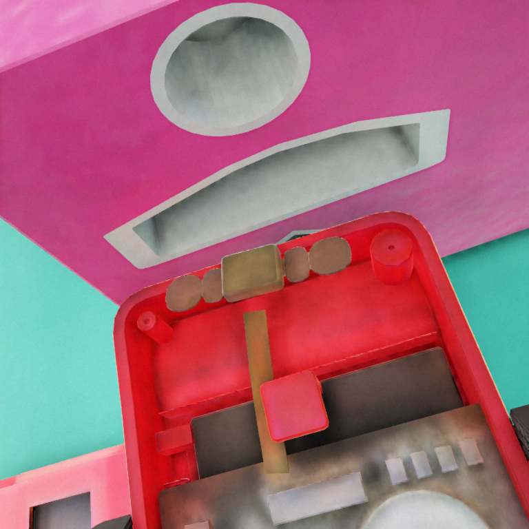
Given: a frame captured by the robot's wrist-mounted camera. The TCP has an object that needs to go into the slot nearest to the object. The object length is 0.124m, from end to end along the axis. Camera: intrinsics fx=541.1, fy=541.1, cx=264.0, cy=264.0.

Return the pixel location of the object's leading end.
(262, 260)
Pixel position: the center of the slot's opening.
(276, 187)
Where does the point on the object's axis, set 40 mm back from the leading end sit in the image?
(315, 467)
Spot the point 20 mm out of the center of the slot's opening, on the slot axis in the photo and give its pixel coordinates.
(302, 267)
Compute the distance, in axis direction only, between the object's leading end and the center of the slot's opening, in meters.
0.0158 m
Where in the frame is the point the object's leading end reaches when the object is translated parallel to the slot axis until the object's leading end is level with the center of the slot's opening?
(243, 197)
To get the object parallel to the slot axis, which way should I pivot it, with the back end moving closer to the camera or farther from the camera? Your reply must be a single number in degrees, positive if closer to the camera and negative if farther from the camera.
0
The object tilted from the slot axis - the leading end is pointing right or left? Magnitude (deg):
right, 2°
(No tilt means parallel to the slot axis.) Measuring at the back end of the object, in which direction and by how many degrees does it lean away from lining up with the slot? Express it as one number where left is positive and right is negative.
+2°
